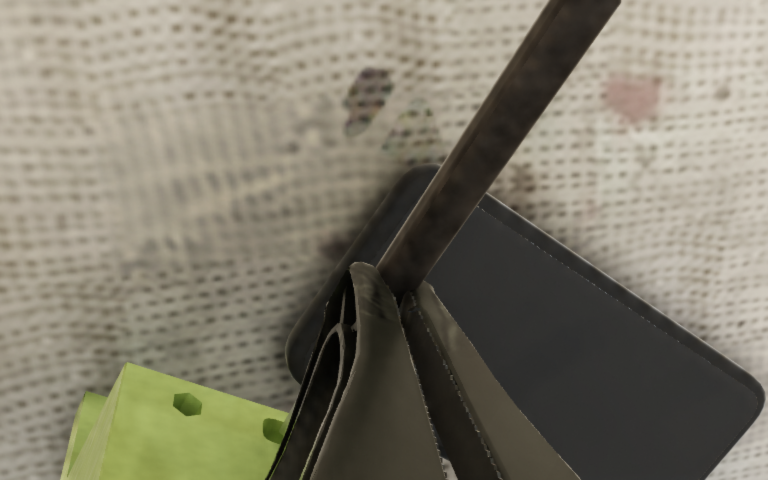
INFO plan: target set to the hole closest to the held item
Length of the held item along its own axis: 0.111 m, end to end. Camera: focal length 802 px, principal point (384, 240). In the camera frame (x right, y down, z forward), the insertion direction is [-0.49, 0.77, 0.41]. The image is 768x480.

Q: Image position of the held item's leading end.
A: (291, 433)

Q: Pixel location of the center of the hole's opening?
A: (280, 432)

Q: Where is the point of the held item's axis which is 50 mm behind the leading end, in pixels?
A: (393, 282)

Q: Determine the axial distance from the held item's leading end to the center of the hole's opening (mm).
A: 3.2 mm

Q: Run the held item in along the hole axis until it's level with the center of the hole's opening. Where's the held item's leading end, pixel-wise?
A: (284, 443)

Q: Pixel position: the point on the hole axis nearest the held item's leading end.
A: (287, 422)

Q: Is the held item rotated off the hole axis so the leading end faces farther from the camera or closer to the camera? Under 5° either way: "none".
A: Farther

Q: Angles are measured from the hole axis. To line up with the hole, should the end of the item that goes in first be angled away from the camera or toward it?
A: toward

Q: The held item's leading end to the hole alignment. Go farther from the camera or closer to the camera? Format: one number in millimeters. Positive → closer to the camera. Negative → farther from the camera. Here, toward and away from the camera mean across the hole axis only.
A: -2.3

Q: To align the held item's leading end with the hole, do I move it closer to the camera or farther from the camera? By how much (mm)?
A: Farther, 2.3 mm
